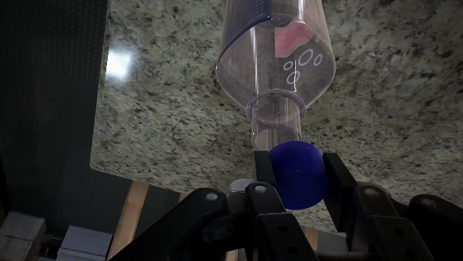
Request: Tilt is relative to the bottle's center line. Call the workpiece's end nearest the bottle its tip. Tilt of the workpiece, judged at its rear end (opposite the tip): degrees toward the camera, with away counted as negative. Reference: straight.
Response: 12°
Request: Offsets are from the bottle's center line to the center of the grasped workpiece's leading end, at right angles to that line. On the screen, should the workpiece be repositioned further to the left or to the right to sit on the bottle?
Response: It should be repositioned further to the left.
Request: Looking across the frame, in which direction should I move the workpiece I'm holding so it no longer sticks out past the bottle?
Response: To the left.
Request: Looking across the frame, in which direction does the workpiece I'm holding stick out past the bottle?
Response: To the right.
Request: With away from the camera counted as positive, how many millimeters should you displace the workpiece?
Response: -10.2 mm
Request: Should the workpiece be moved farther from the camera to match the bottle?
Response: No
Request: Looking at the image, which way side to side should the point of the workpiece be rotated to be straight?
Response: Right
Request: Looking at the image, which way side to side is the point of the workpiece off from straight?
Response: Left
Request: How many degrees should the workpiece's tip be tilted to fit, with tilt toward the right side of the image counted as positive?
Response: 5°
